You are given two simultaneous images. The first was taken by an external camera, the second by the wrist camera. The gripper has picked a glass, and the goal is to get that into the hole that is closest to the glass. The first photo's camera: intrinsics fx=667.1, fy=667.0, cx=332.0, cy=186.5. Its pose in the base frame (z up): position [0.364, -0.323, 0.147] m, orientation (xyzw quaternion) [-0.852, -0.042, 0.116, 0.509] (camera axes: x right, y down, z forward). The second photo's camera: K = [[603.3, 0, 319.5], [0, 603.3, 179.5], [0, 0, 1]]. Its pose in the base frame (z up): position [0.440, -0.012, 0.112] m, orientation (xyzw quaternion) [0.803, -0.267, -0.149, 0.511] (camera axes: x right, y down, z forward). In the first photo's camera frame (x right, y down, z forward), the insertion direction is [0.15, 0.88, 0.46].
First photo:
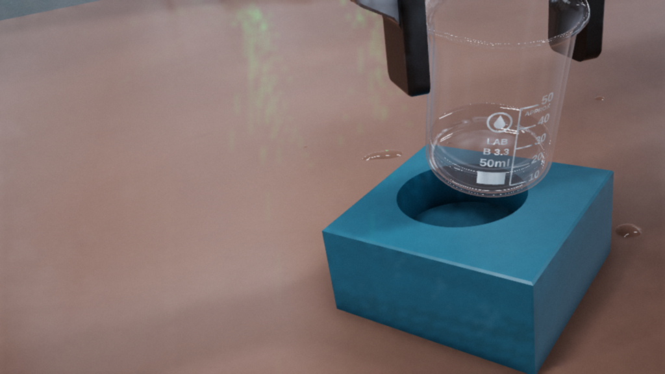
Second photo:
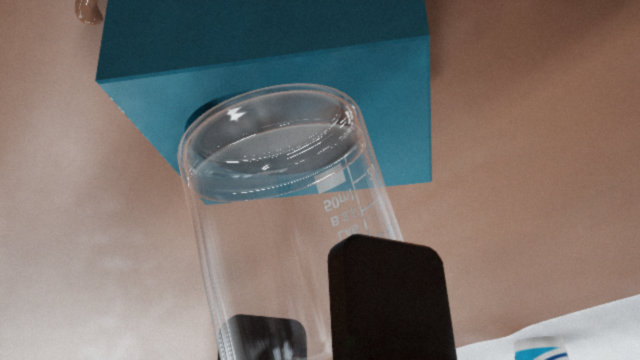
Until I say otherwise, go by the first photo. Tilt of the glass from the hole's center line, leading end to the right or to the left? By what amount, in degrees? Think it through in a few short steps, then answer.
Leading end at (486, 161)
50 mm back along its center line: (500, 35)
If it were straight, that would be at (478, 22)
The difference has a component of 19.5 px to the right
At about 3.29 px/mm, that's 19.5 / 3.29 = 5.9 mm
Its tail end leans asin(5.9 / 50) = 7° that way, so its leading end points to the left
Final answer: left, 7 degrees

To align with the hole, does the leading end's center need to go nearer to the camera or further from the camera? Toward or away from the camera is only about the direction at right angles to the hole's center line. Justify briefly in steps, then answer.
The first photo: leading end at (486, 161), hole at (460, 193)
The second photo: leading end at (267, 124), hole at (271, 137)
Let g be the gap along the axis, d the offset away from the first photo's camera, and s the offset to the right in the first photo
s ≈ 9.5 mm
In the first photo it looks 10.4 mm out along the axis: 0.87 g + 0.48 d - 0.01 s = 10.4
In the second photo it looks -3.1 mm out along the axis: 0.87 g - 0.37 d - 0.33 s = -3.1
Solving: g = 5.3 mm, d = 12.3 mm
Final answer: nearer

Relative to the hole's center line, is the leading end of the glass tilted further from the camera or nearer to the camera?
further
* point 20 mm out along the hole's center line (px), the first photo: (456, 140)
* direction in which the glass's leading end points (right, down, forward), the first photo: [0.07, 0.74, 0.66]
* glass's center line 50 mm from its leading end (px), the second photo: (324, 336)
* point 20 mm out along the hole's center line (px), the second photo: (271, 208)
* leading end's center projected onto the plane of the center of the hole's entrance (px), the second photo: (267, 105)
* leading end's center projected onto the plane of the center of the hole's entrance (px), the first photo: (487, 174)
